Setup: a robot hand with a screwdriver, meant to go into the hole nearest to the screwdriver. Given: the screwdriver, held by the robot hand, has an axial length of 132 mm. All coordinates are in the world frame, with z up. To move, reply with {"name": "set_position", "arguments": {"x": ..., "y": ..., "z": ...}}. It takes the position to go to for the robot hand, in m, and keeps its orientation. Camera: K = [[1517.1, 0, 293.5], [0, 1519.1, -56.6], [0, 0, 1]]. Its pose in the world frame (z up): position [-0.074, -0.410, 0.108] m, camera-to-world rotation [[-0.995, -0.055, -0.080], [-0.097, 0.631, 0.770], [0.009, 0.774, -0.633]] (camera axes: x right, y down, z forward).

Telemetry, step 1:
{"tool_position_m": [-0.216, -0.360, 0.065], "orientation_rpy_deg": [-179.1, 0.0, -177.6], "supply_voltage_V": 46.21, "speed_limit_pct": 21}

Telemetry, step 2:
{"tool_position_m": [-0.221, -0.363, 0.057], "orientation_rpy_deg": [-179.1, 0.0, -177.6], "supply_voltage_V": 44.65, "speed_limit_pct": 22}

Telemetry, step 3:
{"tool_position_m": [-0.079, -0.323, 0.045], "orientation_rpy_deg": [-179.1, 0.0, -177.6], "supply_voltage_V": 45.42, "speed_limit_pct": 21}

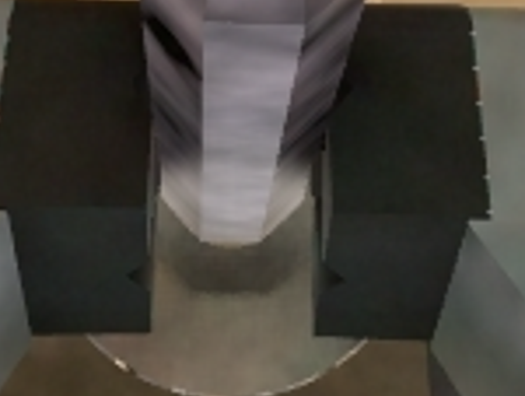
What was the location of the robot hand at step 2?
[-0.221, -0.363, 0.057]
